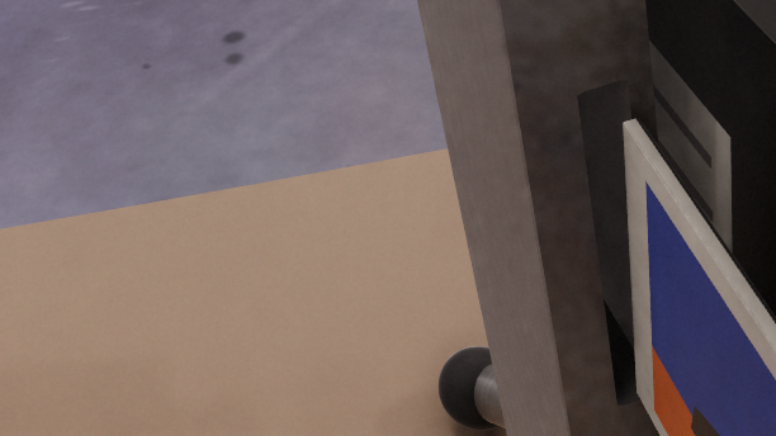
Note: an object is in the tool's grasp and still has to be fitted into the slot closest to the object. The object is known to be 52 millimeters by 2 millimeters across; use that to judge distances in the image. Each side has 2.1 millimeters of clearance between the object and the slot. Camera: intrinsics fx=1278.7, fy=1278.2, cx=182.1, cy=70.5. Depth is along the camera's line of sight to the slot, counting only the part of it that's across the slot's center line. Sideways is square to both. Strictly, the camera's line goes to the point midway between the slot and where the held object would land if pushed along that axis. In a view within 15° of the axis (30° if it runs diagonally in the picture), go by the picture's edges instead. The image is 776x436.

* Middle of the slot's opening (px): (622, 257)
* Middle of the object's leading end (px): (637, 267)
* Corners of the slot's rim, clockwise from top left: (576, 93), (627, 78), (659, 394), (617, 406)
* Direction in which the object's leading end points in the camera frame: [-0.15, -0.60, 0.78]
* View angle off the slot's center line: 48 degrees
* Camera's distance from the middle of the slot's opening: 17.5 cm
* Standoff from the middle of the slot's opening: 3.7 mm
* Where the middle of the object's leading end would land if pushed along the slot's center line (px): (624, 248)
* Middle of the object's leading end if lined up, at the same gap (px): (634, 277)
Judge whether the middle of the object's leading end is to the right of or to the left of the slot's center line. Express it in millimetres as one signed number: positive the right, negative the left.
0.9
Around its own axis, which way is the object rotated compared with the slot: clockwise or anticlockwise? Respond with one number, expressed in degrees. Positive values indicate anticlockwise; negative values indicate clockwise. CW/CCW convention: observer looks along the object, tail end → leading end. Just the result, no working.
0
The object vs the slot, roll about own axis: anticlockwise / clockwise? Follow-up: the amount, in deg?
0 degrees
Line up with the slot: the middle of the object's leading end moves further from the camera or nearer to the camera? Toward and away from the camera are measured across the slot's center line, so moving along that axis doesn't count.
Further
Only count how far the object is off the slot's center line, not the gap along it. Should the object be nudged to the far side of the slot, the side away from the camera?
Yes
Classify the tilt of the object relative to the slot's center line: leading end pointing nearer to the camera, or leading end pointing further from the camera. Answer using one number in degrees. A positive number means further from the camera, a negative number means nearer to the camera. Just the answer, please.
-5
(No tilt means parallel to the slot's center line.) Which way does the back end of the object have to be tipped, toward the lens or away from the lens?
Toward the lens
